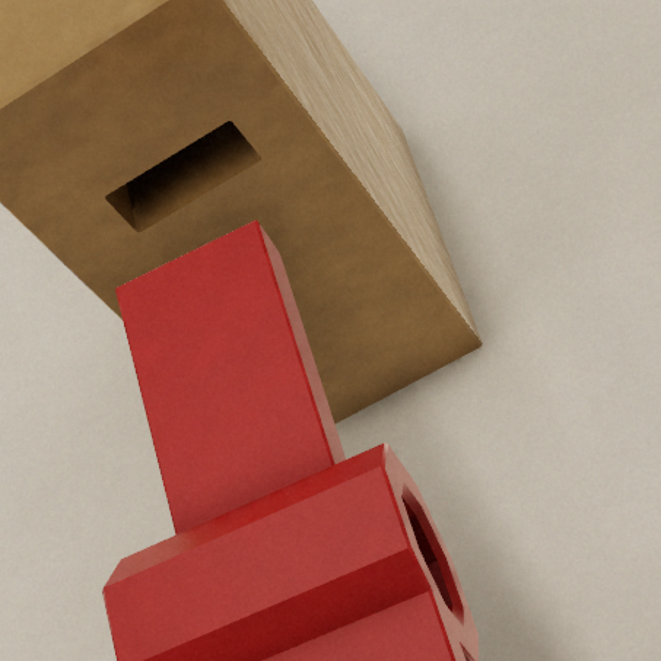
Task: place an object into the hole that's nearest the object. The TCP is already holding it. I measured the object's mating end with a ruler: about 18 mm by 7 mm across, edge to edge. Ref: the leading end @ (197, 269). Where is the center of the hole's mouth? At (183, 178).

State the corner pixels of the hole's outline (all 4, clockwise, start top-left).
(103, 197), (230, 119), (262, 159), (138, 233)

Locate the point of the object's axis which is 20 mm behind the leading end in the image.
(236, 408)

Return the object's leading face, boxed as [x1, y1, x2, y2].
[113, 217, 280, 319]

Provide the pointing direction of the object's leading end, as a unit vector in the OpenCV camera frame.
[-0.23, -0.82, 0.53]

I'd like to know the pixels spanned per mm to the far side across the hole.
6.2

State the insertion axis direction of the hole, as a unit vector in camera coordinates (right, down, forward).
[-0.18, -0.78, 0.60]

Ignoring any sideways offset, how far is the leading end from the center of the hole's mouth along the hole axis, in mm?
23.5 mm

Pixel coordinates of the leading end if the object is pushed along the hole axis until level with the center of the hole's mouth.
(165, 137)

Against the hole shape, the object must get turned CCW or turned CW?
CCW

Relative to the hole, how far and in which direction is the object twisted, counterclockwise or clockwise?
It's twisted 6° clockwise.

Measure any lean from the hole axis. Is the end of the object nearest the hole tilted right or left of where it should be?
left

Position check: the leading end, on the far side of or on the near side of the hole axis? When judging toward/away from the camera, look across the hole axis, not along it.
Near side

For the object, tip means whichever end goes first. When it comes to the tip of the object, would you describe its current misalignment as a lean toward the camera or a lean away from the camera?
Toward

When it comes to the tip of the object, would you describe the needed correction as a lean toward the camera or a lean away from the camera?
Away

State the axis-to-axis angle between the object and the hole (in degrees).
6
